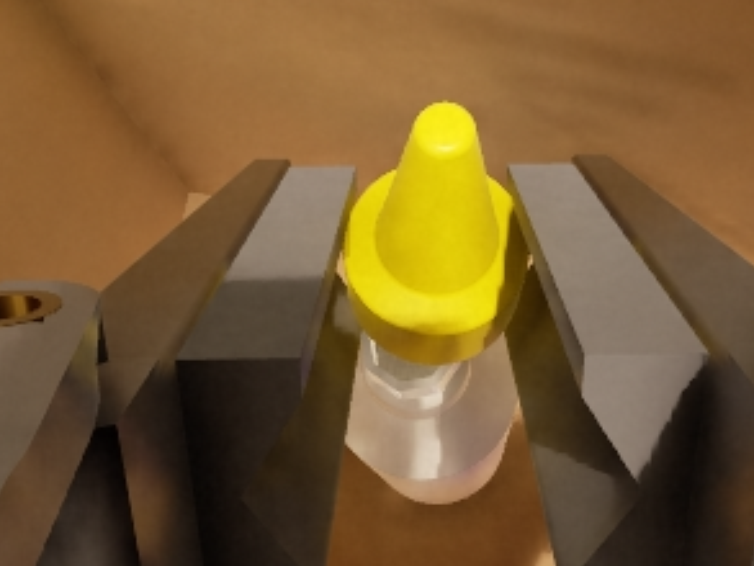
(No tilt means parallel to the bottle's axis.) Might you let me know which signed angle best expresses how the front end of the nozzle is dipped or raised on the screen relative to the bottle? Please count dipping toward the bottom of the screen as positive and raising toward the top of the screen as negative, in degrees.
+7.4°
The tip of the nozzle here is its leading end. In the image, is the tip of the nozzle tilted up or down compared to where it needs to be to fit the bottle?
down
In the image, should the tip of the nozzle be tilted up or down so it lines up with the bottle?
up
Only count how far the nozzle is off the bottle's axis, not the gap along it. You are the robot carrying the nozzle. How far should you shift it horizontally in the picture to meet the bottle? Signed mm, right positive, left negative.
-4.8 mm
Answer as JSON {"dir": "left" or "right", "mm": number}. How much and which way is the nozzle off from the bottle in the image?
{"dir": "right", "mm": 4.8}
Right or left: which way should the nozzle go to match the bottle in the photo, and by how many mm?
Left, 4.8 mm
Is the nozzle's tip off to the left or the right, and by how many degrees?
The left, 4.0°
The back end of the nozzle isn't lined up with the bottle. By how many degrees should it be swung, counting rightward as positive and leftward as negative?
-4.0°
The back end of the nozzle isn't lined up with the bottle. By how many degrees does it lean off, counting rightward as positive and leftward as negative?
+4.0°
